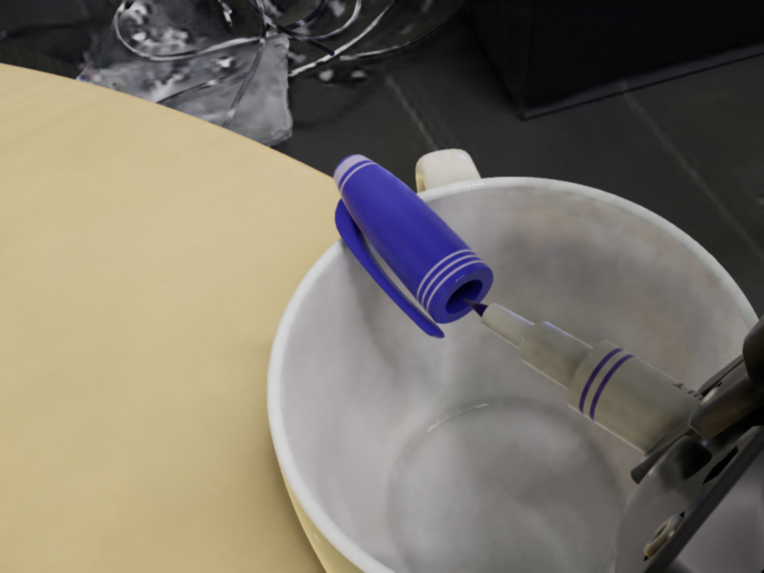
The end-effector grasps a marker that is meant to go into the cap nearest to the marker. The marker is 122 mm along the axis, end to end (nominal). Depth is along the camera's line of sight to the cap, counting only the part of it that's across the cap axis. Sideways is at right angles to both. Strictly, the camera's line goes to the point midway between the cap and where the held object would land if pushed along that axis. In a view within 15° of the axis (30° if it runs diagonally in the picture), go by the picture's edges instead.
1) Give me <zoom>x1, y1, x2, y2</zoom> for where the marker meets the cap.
<zoom>380, 200, 570, 390</zoom>
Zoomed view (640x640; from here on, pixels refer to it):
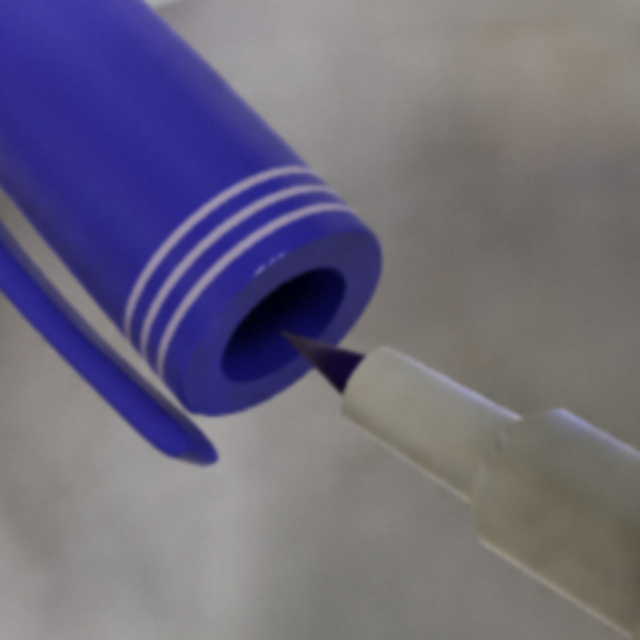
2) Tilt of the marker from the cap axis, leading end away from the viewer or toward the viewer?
away
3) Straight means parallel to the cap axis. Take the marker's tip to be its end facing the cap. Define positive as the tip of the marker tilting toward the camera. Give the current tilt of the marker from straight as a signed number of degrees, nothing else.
-4.1
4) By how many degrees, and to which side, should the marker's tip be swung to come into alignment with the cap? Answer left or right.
15.0 degrees, right
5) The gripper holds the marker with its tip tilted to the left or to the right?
The tip is tilted to the left.
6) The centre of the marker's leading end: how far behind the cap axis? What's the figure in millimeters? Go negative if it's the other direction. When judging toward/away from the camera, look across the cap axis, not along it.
-9.5
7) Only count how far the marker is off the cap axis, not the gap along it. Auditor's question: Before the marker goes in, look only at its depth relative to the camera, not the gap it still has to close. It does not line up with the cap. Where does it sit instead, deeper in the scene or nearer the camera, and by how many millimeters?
Nearer the camera, 9.5 mm
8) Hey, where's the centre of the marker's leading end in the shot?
(276, 329)
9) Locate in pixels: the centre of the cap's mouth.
(283, 325)
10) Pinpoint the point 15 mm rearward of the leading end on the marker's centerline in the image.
(451, 433)
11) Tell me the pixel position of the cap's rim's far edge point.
(305, 349)
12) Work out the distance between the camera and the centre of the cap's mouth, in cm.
23.8 cm
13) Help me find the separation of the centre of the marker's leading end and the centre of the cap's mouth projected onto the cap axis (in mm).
4.3
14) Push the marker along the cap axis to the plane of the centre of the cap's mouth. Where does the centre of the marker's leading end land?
(238, 286)
